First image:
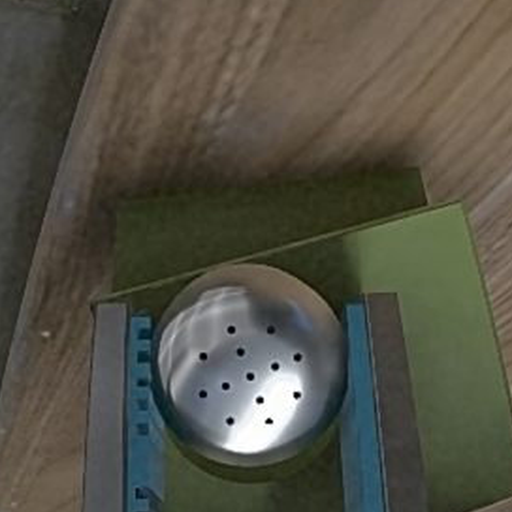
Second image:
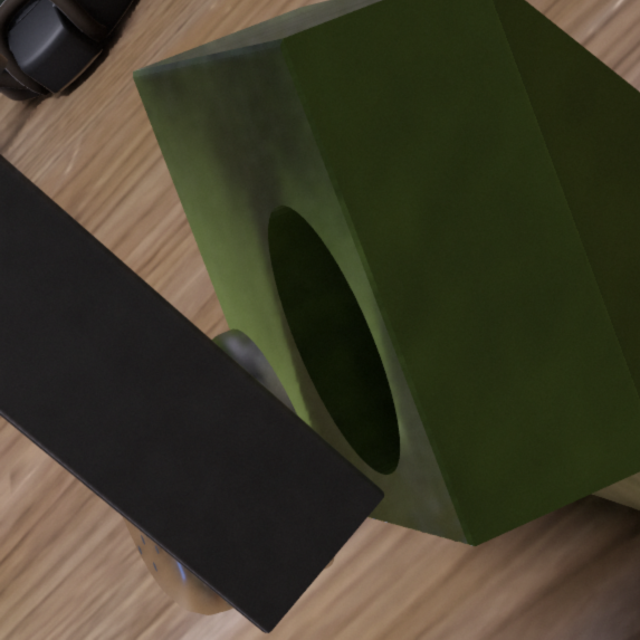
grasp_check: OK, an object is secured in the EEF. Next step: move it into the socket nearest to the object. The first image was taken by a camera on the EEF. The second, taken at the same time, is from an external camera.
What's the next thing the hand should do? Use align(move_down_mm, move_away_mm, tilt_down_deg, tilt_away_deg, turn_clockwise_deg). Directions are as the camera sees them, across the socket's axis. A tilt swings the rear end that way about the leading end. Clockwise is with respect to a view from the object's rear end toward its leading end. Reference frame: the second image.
align(-10.2, -3.3, 1, 0, 0)
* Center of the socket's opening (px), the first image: (251, 396)
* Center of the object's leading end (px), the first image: (246, 353)
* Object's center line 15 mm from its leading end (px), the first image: (249, 368)
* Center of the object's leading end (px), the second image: (279, 448)
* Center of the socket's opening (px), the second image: (332, 340)
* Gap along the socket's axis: 11.4 mm
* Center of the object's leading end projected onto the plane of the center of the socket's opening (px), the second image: (357, 414)
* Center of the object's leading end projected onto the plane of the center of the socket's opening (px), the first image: (245, 344)
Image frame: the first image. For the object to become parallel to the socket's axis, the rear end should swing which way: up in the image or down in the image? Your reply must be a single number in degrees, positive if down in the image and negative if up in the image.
-0.7
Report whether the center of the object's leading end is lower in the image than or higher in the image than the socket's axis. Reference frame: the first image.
Higher
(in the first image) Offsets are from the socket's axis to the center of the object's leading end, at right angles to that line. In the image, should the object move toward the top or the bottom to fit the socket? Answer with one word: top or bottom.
bottom
